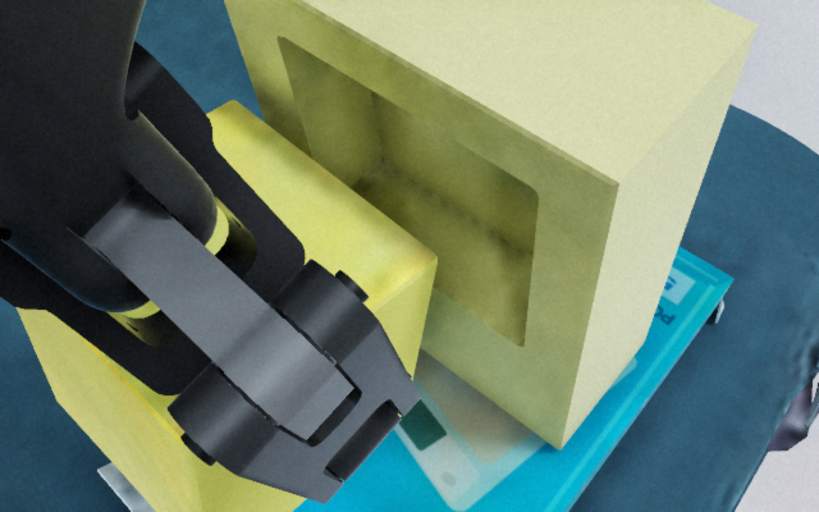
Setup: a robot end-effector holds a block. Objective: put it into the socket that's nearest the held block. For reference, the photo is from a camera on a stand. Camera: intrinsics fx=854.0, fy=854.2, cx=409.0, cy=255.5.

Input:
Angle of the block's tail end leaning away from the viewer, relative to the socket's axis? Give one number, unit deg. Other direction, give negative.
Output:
-10.2

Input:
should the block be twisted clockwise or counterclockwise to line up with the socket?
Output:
counterclockwise

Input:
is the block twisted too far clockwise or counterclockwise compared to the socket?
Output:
clockwise

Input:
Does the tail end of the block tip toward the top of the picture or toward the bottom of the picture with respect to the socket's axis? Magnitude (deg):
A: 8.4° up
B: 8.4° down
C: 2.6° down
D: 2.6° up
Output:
A

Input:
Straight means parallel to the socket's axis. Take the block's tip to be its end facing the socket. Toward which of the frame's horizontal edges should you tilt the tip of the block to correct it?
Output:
Toward the top edge

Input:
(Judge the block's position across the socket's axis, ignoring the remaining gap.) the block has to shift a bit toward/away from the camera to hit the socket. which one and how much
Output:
toward, 31 mm

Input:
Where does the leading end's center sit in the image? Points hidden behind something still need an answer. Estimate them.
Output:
[328, 261]

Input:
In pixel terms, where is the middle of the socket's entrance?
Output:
[409, 203]

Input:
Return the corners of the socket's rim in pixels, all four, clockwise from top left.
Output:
[275, 31], [539, 191], [525, 351], [326, 211]

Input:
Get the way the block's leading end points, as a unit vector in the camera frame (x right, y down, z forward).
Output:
[0.69, -0.51, 0.52]

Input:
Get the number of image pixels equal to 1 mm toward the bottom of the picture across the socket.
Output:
4.1

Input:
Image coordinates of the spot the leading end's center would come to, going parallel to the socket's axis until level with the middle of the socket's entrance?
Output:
[367, 223]

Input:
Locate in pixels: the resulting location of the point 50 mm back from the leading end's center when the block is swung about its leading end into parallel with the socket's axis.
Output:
[194, 394]

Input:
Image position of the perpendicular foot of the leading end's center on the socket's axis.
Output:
[367, 246]
